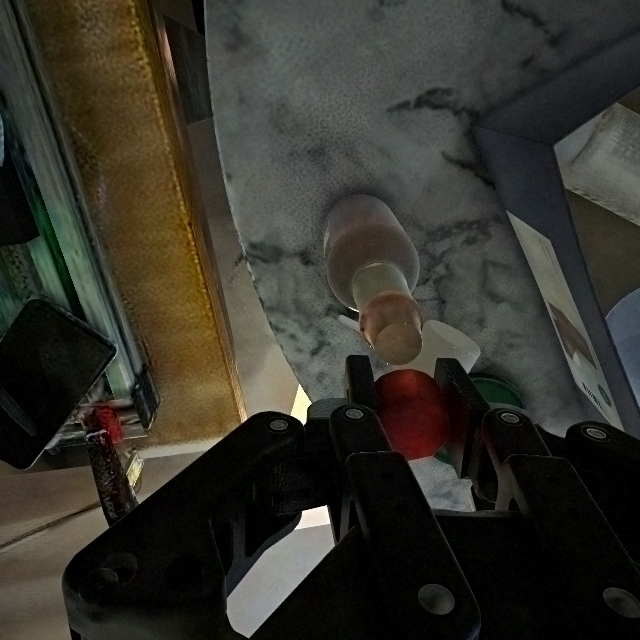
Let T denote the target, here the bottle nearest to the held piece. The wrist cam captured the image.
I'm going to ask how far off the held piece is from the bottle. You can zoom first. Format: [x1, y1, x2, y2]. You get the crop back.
[330, 310, 490, 470]
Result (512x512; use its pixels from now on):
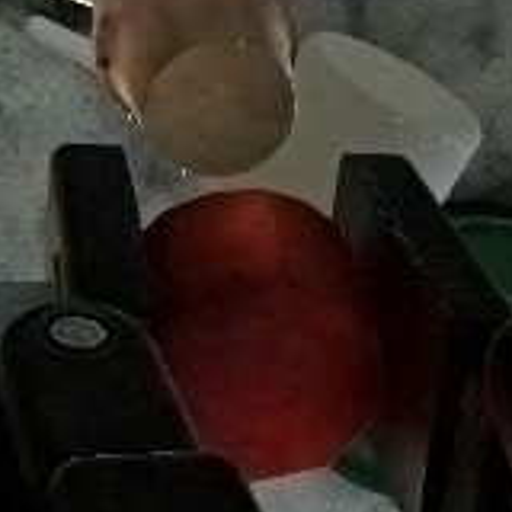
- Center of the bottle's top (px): (219, 111)
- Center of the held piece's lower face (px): (234, 288)
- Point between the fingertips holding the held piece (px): (216, 234)
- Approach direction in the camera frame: [-0.01, -0.41, 0.91]
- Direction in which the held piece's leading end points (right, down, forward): [0.00, -0.51, 0.86]
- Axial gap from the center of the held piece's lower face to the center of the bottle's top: 32.4 mm
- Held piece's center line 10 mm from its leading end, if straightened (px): (251, 348)
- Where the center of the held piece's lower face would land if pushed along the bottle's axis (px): (190, 135)
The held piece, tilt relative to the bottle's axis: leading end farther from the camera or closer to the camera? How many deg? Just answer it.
6 degrees closer
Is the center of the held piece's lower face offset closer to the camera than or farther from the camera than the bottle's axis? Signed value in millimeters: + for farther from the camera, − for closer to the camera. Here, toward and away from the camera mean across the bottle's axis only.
+1.9
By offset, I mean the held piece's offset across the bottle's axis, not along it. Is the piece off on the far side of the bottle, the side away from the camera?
Yes
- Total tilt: 6 degrees
